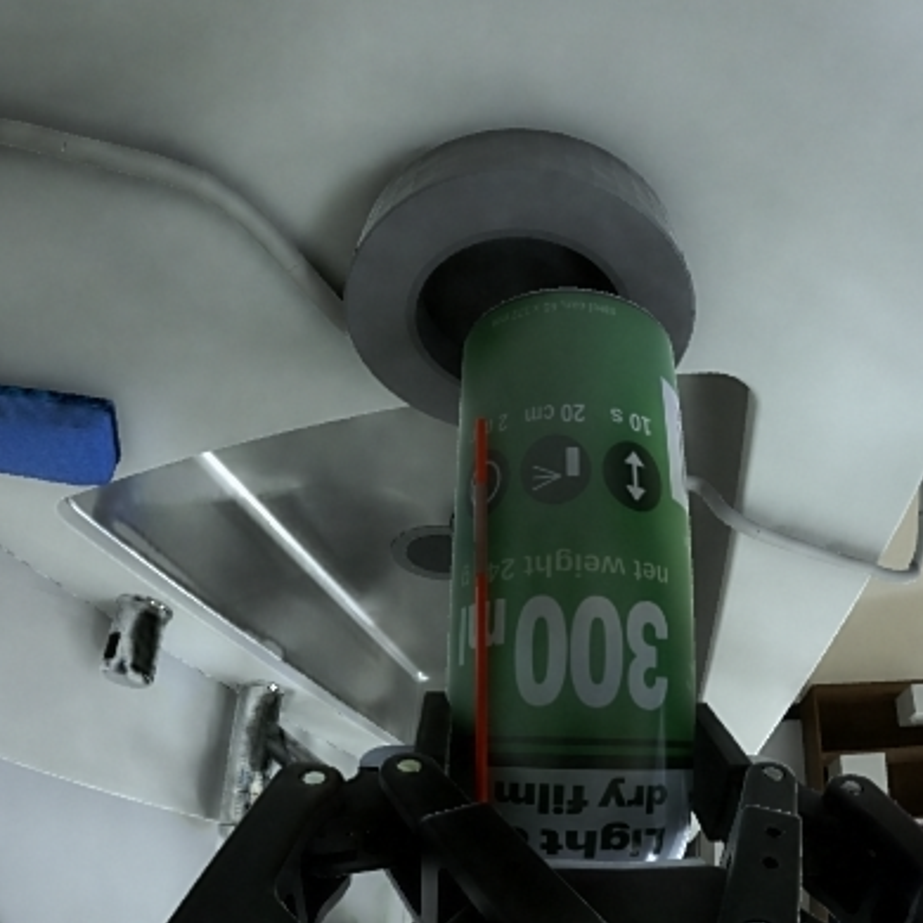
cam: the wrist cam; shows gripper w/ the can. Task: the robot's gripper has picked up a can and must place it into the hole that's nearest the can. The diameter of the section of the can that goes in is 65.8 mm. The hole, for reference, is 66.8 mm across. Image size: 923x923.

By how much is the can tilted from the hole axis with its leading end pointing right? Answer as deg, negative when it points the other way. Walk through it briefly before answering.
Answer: Leading end at (567, 350)
50 mm back along its center line: (571, 490)
If it were straight, that would be at (572, 468)
The difference has a component of 0.5 px right
At about 3.59 px/mm, that's 0.5 / 3.59 = 0.1 mm
Its tail end leans asin(0.1 / 50) = 0° that way
=> 0
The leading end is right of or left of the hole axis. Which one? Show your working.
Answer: Leading end at (567, 350), hole at (519, 323)
Gap along the axis ≈ 8.6 mm
Pushed straight in, it lands at (566, 334)
Its miss has a component of 47.4 px right
Scale that way ≈ 3.1 px/mm
Offset = 47.4 / 3.1 = 15.3 mm
=> right
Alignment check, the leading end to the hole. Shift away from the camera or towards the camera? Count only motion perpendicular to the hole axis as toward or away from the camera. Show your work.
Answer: Leading end at (567, 350), hole at (519, 323)
Gap along the axis ≈ 8.6 mm
Pushed straight in, it lands at (566, 334)
Its miss has a component of 11.1 px away from the camera
Scale that way ≈ 2.33 px/mm
Offset = 11.1 / 2.33 = 4.8 mm
=> towards
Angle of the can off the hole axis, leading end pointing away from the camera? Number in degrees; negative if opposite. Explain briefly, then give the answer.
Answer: If it were straight, the can would be seen about 40° from end-on
It's seen about 53° from end-on
Its tail end leans 53 - 40 = 13° away from the camera, so its leading end points towards the camera
=> -13
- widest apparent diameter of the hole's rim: 208 px
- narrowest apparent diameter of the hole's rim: 157 px
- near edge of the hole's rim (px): (513, 236)
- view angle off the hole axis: 37 degrees
